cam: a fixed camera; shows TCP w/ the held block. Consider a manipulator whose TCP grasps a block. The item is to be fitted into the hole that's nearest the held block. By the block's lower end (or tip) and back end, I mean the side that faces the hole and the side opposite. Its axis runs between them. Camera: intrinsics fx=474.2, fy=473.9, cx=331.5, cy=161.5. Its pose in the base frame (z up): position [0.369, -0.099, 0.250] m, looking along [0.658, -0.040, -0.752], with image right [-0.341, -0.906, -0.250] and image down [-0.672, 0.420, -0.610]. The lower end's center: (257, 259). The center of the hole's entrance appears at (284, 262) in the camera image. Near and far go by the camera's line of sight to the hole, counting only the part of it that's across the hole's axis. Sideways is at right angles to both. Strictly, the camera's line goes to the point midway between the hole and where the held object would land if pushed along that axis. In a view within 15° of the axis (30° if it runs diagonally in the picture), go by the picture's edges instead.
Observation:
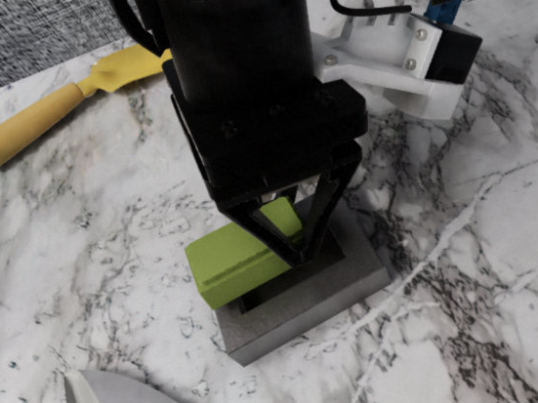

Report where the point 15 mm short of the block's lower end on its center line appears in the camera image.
(248, 245)
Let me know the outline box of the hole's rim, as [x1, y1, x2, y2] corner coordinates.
[225, 214, 346, 315]
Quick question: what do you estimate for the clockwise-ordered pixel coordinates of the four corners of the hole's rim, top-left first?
(225, 267), (322, 214), (346, 256), (241, 315)
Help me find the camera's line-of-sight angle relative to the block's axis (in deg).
37
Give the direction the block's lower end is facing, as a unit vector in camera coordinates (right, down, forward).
[0.19, 0.68, 0.71]
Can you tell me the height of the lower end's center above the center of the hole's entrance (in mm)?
5.9
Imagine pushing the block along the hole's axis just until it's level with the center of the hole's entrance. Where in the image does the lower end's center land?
(260, 264)
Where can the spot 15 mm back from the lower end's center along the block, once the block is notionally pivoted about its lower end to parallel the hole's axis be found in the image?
(246, 247)
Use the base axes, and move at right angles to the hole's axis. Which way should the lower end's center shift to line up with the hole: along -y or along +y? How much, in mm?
13.0 mm -y
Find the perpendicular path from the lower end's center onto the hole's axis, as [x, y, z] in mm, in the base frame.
[-5.2, -13.0, 0.0]
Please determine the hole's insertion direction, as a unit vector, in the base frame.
[0.00, 0.00, -1.00]
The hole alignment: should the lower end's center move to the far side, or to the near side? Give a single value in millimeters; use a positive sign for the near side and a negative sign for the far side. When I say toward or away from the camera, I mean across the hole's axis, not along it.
8.6
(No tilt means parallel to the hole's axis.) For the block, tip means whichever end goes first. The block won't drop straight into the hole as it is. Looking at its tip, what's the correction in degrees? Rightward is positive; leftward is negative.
+6°
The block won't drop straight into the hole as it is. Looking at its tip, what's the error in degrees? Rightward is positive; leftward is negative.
-6°
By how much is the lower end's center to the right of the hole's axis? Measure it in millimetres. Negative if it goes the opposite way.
-11.0
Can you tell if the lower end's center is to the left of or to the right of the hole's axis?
left
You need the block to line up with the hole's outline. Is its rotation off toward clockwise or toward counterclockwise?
It's off toward counterclockwise.
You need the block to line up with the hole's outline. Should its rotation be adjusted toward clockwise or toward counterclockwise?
It should be adjusted toward clockwise.
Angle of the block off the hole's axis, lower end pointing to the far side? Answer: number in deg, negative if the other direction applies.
-1
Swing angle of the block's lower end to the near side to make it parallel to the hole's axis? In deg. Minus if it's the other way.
-1
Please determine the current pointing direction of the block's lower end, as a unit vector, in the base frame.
[-0.05, 0.09, -1.00]
